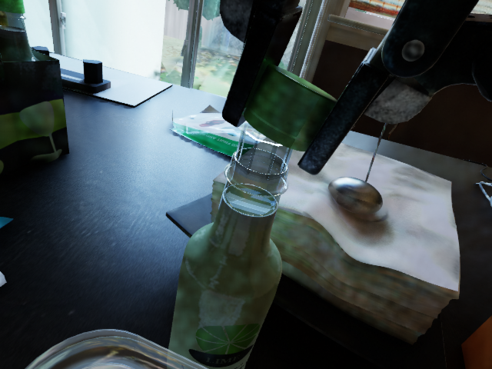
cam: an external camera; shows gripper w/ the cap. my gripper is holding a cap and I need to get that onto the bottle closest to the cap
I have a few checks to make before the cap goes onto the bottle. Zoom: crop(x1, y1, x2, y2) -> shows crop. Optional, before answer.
crop(210, 60, 360, 210)
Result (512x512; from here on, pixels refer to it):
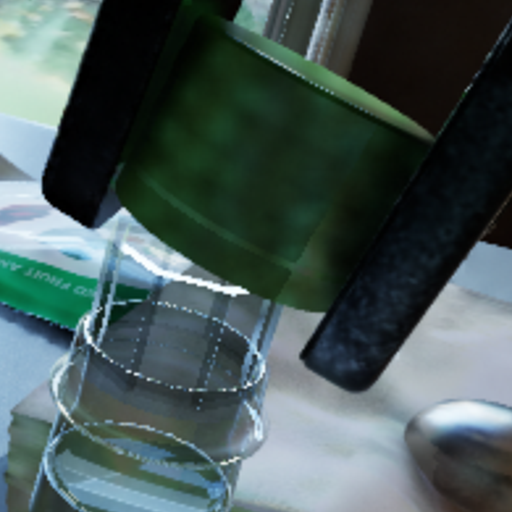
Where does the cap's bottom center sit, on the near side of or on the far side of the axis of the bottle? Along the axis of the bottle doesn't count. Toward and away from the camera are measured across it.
Near side
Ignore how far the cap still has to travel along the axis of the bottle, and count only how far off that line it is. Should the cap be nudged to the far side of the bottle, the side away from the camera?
Yes
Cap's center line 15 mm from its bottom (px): (305, 103)
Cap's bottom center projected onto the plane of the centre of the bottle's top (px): (220, 269)
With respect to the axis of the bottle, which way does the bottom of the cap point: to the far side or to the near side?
Near side
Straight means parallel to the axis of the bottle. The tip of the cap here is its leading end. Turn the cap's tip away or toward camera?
away
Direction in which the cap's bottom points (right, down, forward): [-0.43, 0.79, 0.44]
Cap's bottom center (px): (228, 243)
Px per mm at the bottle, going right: 9.5
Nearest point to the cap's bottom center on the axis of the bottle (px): (209, 225)
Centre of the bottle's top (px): (202, 250)
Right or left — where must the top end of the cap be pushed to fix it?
It must be pushed to the left.
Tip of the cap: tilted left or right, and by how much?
Left by 12.5°
